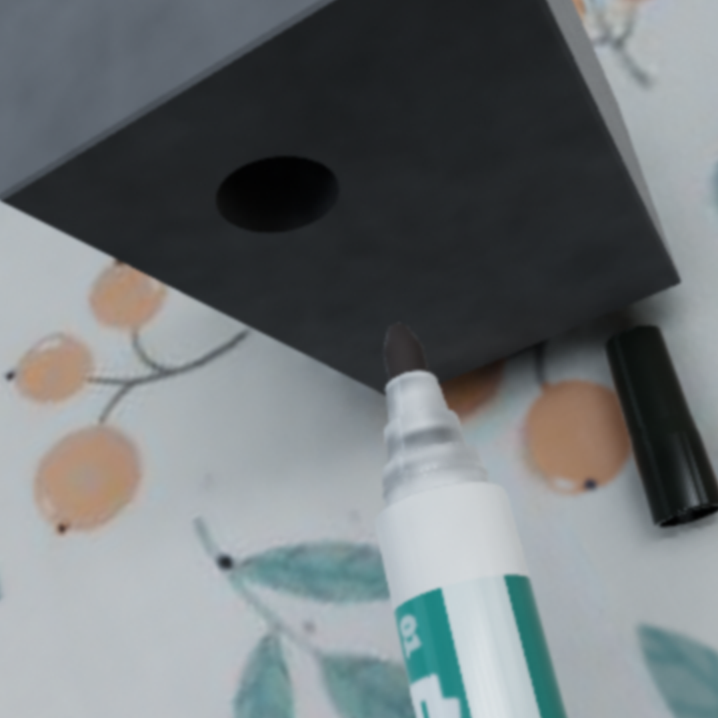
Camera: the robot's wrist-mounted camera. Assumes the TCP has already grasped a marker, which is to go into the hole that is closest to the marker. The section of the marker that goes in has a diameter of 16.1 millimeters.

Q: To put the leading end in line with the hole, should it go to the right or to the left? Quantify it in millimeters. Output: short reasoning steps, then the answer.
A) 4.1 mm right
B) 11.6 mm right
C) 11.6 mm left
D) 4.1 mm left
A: Leading end at (396, 326), hole at (278, 196)
Gap along the axis ≈ 28.0 mm
Pushed straight in, it lands at (351, 147)
Its miss has a component of 81.9 px to the right
Scale that way ≈ 7.08 px/mm
Offset = 81.9 / 7.08 = 11.6 mm
Answer: C
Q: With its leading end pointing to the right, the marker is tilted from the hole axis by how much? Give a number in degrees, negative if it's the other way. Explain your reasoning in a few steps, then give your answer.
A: Leading end at (396, 326)
30 mm back along its center line: (449, 541)
If it were straight, that would be at (453, 545)
The difference has a component of 3.8 px to the left
At about 8.33 px/mm, that's 3.8 / 8.33 = 0.5 mm
Its back end leans asin(0.5 / 30) = 1° that way, so its leading end points to the right
Answer: 1
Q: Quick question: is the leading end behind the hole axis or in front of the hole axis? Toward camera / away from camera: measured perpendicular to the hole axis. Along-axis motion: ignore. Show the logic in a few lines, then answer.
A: Leading end at (396, 326), hole at (278, 196)
Gap along the axis ≈ 28.0 mm
Pushed straight in, it lands at (351, 147)
Its miss has a component of 34.5 px toward the viewer
Scale that way ≈ 4.45 px/mm
Offset = 34.5 / 4.45 = 7.8 mm
Answer: in front
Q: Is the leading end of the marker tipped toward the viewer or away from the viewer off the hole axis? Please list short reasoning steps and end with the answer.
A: If it were straight, the marker would be seen about 64° from end-on
It's seen about 60° from end-on
Its back end leans 64 - 60 = 4° toward the viewer, so its leading end points away from the viewer
Answer: away
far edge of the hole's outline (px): (289, 230)
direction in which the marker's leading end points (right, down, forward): [-0.24, -0.91, 0.33]
